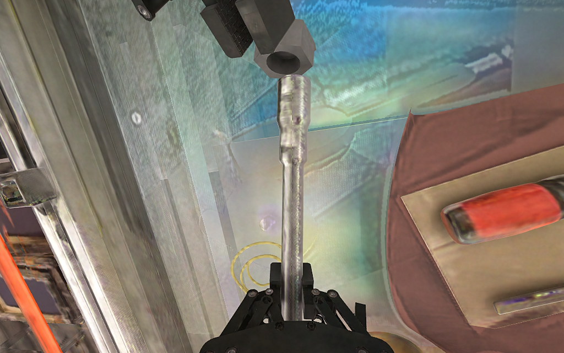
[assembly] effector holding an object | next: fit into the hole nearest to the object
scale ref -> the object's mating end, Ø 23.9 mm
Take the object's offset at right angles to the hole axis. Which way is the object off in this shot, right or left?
It's off to the right.

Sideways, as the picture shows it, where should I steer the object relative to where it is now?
Further left

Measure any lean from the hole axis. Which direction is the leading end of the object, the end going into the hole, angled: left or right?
left

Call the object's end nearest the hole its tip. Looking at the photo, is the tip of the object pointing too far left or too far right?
It's pointing too far left.

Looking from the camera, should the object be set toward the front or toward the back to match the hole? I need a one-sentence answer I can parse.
It should be set toward the back.

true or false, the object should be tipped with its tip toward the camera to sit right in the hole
false

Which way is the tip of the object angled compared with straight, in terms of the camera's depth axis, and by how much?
Toward the camera, 8°
